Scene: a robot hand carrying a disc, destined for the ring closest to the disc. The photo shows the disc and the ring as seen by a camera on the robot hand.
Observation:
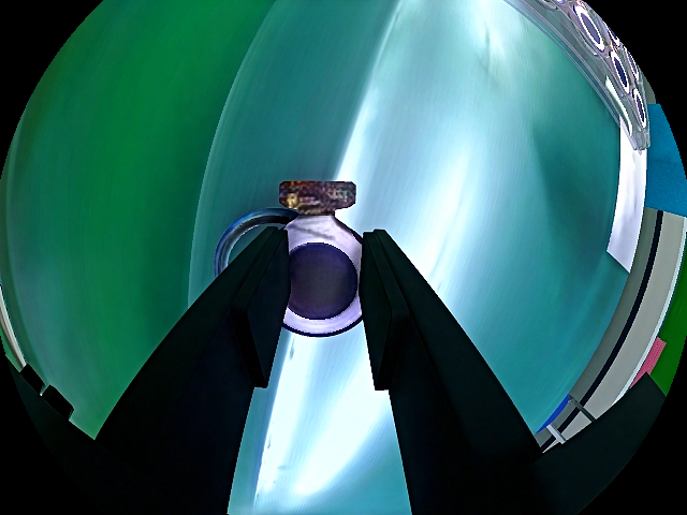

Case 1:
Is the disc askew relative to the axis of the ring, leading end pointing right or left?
right
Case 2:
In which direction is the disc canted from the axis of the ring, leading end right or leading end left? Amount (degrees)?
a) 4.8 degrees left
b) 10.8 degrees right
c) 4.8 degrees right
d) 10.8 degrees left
c
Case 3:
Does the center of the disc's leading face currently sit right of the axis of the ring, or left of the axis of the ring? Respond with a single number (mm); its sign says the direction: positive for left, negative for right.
-14
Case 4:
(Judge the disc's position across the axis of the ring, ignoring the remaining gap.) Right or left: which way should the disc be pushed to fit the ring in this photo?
It should be pushed to the left.
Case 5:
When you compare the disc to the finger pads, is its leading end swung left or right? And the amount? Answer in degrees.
Hard to tell from this view: probably between 19.0 degrees left and 12.0 degrees right. I'd look again from closer, or from another side.
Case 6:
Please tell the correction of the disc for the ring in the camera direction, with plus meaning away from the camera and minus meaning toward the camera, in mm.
+10 mm
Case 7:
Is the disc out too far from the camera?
No
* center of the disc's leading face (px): [316, 261]
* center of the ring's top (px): [273, 275]
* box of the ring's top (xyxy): [212, 209, 339, 331]
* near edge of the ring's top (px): [287, 210]
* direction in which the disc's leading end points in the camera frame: [-0.05, -0.24, 0.97]
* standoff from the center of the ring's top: 5 mm
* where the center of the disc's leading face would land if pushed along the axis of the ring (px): [316, 257]
